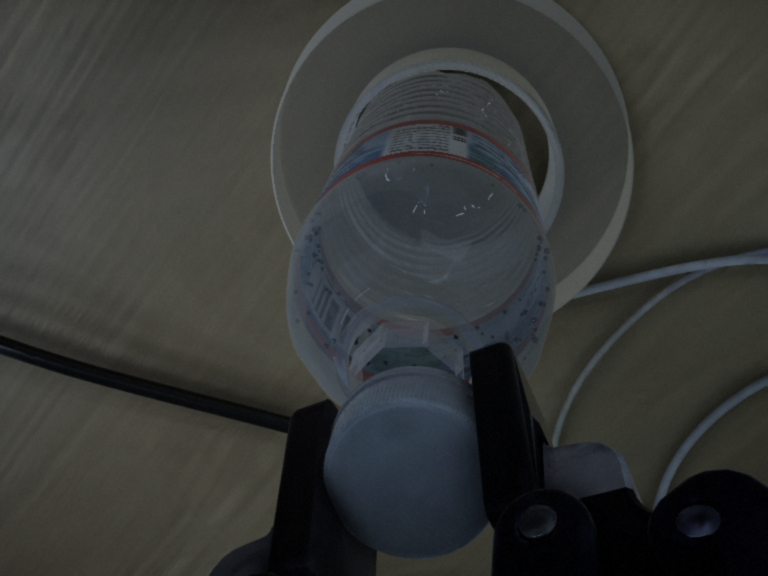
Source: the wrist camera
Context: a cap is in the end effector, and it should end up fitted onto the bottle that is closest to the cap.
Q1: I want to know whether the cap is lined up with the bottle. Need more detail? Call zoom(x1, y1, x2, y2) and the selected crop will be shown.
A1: zoom(250, 256, 570, 576)
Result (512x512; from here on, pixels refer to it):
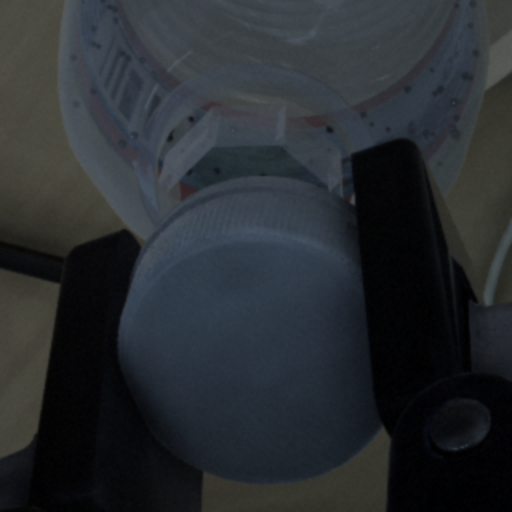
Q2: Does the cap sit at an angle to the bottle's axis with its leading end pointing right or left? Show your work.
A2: Leading end at (269, 305)
10 mm back along its center line: (259, 352)
If it were straight, that would be at (263, 362)
The difference has a component of 5.4 px left
At about 10.45 px/mm, that's 5.4 / 10.45 = 0.5 mm
Its rear end leans asin(0.5 / 10) = 3° that way, so its leading end points right
=> right
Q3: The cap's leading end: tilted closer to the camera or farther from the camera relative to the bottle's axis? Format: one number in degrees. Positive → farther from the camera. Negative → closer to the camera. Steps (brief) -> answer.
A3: Leading end at (269, 305)
10 mm back along its center line: (259, 352)
If it were straight, that would be at (263, 362)
The difference has a component of 9.0 px closer to the camera
At about 8.76 px/mm, that's 9.0 / 8.76 = 1.0 mm
Its rear end leans asin(1.0 / 10) = 6° that way, so its leading end points farther from the camera
=> 6
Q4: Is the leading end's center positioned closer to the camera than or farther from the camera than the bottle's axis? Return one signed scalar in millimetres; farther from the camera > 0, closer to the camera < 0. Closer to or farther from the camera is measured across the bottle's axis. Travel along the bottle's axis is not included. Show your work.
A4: Leading end at (269, 305), bottle at (250, 217)
Gap along the axis ≈ 25.7 mm
Pushed straight on, it lands at (280, 187)
Its miss has a component of 32.8 px closer to the camera
Scale that way ≈ 7.39 px/mm
Offset = 32.8 / 7.39 = 4.4 mm
=> -4.4
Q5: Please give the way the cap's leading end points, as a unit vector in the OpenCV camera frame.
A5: [0.13, -0.28, 0.95]
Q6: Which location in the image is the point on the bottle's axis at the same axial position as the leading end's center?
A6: (234, 338)
